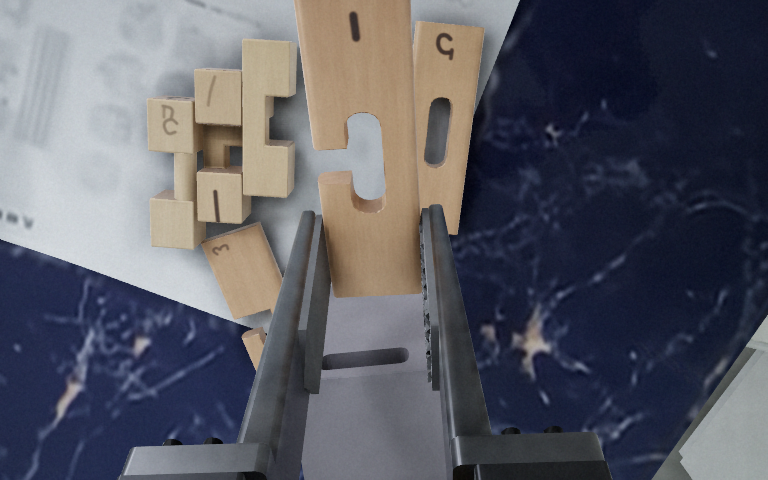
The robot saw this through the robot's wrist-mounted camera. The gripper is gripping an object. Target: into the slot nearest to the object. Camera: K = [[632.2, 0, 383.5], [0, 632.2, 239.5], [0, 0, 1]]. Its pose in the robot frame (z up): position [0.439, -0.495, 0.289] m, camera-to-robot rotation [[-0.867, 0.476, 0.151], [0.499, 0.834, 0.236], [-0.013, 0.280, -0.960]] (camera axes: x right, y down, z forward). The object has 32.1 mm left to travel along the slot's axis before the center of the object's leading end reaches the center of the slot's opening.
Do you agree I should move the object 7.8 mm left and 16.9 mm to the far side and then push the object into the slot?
No. Tilt the object's rear end 14° to the far side, pivoting on its leading end. Then make that move, and push it straight in.

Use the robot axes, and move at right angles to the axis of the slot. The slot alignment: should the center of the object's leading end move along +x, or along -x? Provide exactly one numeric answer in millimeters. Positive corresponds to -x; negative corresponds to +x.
-8.4

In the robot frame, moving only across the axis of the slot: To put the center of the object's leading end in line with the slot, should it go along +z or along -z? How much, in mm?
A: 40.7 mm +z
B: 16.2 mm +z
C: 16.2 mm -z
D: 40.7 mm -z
C

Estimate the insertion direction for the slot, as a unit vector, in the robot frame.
[0.40, 0.92, 0.00]

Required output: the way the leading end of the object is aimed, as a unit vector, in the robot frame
[0.43, 0.87, -0.25]

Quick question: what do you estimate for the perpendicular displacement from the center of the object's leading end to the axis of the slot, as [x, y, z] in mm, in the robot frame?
[8.4, -3.7, -16.2]

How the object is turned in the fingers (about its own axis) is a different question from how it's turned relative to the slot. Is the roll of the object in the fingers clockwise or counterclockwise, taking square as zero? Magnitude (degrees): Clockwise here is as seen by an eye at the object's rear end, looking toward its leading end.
0°

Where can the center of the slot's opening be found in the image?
[364, 358]

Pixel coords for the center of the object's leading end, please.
[378, 288]

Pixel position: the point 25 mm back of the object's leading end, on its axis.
[372, 220]

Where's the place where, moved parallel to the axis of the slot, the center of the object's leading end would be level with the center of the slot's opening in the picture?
[389, 378]

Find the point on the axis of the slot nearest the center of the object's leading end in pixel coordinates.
[353, 274]

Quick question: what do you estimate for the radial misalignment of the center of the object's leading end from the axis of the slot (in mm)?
18.6
